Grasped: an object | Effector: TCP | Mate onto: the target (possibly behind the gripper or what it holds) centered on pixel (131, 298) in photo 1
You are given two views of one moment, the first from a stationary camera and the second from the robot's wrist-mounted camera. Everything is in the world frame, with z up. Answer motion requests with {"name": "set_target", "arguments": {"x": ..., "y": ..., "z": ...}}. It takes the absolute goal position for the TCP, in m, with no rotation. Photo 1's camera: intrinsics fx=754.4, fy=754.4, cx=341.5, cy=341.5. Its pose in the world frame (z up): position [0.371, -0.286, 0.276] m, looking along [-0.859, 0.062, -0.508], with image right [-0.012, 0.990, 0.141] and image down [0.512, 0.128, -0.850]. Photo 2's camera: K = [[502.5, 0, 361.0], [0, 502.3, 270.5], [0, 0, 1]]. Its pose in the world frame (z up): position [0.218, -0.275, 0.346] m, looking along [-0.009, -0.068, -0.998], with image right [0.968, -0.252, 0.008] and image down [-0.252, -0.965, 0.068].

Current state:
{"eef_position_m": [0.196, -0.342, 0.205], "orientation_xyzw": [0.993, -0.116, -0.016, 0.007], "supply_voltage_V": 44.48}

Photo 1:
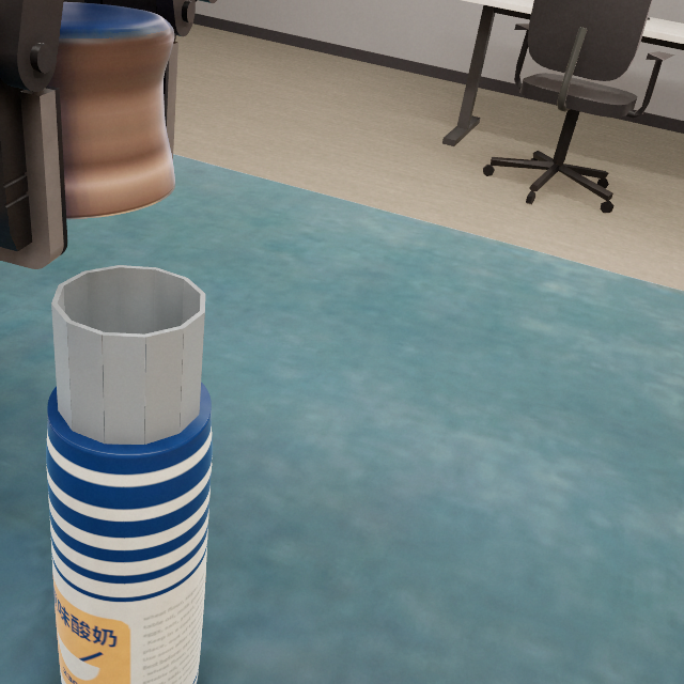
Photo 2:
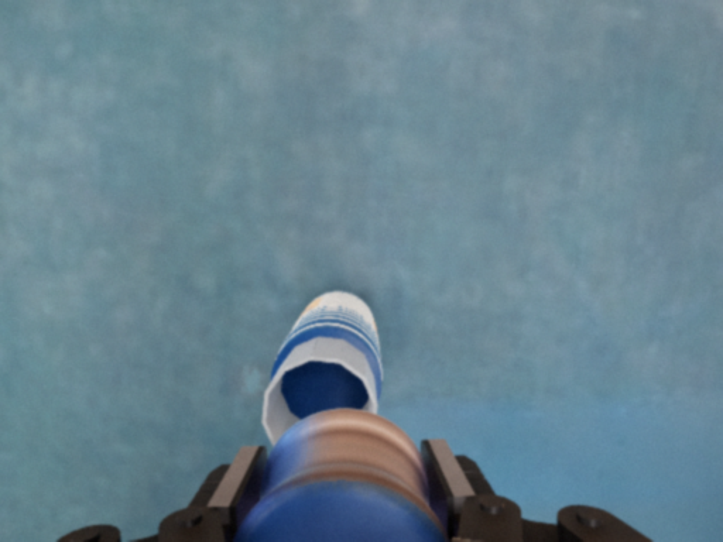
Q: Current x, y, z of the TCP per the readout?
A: [0.196, -0.342, 0.205]
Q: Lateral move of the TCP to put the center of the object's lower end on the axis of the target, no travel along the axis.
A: {"name": "set_target", "arguments": {"x": 0.189, "y": -0.330, "z": 0.205}}
